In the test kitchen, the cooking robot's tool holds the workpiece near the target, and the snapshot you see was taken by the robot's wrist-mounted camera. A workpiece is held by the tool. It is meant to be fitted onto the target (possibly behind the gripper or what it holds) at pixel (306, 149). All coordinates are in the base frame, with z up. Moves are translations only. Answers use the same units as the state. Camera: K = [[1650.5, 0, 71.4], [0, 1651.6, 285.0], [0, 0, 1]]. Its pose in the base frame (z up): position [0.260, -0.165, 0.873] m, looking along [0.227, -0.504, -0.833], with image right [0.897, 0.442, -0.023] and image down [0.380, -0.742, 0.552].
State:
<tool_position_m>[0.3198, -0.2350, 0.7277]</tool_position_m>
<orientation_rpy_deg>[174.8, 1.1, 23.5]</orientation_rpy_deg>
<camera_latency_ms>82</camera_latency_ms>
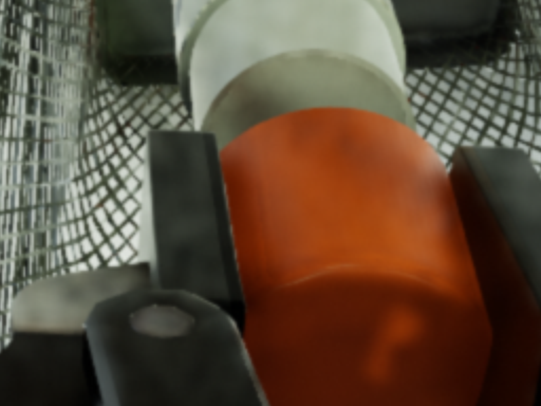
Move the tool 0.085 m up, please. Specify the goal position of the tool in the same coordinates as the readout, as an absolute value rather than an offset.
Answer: [0.3198, -0.2350, 0.8127]
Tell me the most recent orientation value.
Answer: [174.8, 1.1, 23.5]
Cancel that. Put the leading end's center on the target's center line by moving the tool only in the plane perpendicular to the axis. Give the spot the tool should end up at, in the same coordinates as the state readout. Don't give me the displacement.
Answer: [0.3187, -0.2337, 0.7277]
